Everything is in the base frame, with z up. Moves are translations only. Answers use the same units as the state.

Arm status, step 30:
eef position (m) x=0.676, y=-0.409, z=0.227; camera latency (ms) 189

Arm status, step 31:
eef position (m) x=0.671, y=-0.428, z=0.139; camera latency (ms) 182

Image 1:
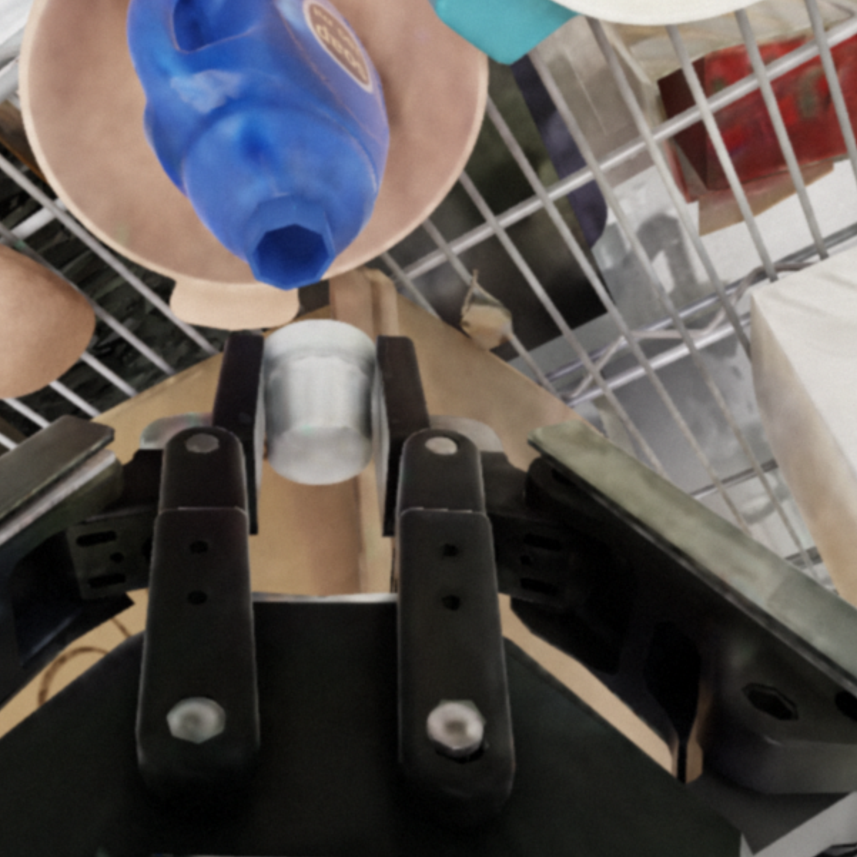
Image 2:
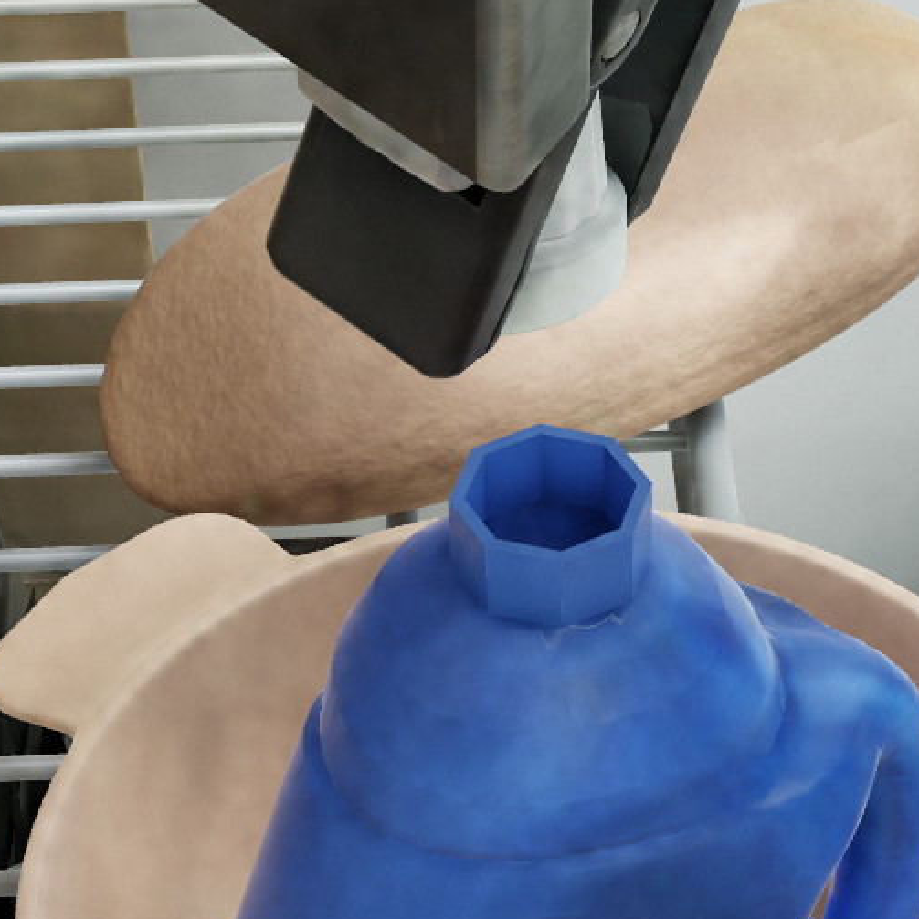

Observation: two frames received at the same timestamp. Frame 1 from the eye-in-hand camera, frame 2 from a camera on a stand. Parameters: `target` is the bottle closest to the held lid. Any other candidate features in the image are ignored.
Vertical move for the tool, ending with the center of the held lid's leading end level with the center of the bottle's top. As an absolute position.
x=0.671, y=-0.428, z=0.111

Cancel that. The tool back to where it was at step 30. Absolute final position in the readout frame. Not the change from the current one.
x=0.676, y=-0.409, z=0.227

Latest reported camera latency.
182 ms

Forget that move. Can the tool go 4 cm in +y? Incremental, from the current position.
x=0.000, y=0.040, z=0.000
